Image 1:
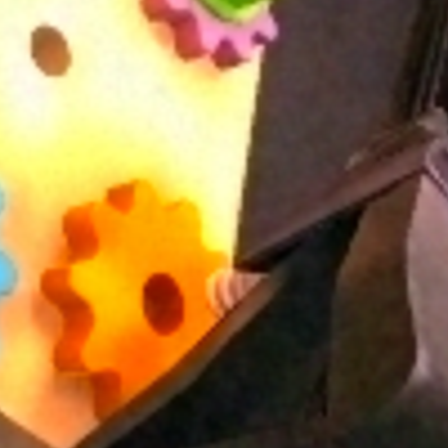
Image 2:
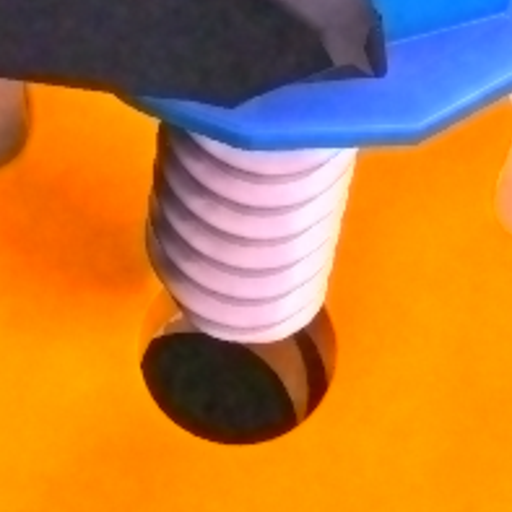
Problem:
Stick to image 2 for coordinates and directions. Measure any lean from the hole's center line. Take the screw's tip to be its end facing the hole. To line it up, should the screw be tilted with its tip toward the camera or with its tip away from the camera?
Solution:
Tilt it 9° with its tip away from the camera.

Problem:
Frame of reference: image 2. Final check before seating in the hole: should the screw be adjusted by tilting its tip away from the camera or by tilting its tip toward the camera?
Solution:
It should be adjusted by tilting its tip 9° away from the camera.

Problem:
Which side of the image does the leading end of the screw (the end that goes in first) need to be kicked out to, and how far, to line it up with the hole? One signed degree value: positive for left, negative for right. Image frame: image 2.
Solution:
-2°

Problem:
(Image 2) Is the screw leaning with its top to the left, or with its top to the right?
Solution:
Top to the right
